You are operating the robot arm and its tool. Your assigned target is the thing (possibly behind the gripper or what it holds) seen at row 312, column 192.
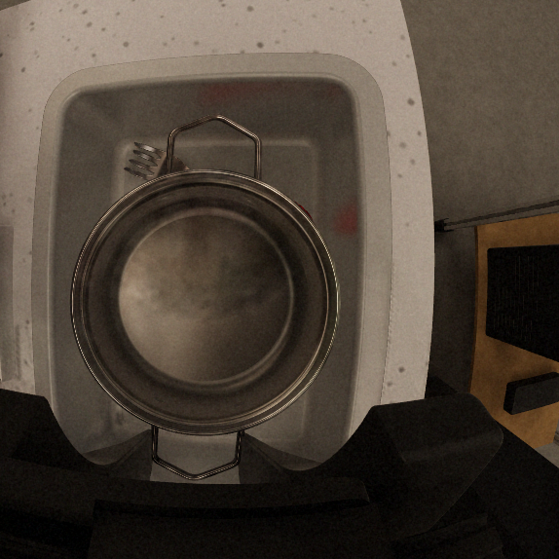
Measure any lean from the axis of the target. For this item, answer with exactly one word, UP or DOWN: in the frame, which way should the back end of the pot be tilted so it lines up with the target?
DOWN
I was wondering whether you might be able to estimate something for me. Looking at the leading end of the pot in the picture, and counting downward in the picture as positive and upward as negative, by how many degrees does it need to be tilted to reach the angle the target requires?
-2°
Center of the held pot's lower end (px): (204, 299)
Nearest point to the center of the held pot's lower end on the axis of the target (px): (186, 316)
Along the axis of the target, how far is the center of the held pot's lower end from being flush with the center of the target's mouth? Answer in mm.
Hard to tell from nearly end-on: probably 11 to 29 mm. A side view would help.
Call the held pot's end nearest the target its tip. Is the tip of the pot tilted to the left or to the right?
The tip is tilted to the left.
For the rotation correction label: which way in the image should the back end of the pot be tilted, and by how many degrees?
Left, 10°
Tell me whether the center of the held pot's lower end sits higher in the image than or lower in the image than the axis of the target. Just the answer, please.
Higher
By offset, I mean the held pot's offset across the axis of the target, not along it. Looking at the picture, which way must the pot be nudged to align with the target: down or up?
Down
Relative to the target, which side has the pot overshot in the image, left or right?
Right
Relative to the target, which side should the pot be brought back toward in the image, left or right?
Left
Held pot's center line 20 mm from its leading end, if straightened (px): (196, 305)
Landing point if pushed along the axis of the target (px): (209, 296)
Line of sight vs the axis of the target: 14°
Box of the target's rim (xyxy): [61, 75, 353, 519]
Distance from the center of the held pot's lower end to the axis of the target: 11.4 mm
